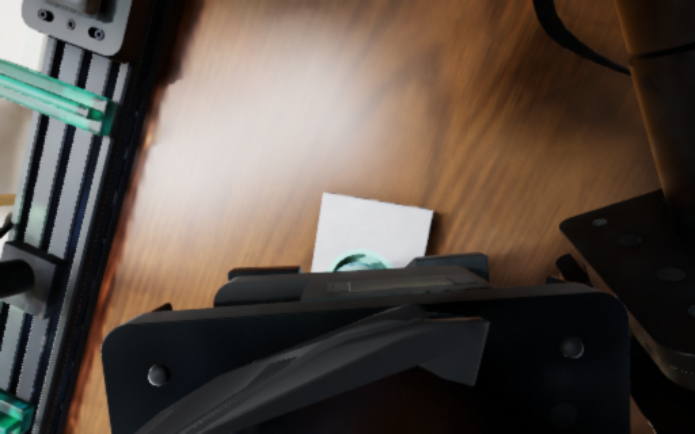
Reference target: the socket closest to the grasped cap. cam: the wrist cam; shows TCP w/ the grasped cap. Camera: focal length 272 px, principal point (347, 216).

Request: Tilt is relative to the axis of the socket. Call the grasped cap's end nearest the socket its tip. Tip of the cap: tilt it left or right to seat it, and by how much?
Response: Right by 6°
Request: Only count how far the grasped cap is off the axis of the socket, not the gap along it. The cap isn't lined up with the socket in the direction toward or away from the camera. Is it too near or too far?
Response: Too far
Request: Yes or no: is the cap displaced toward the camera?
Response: No
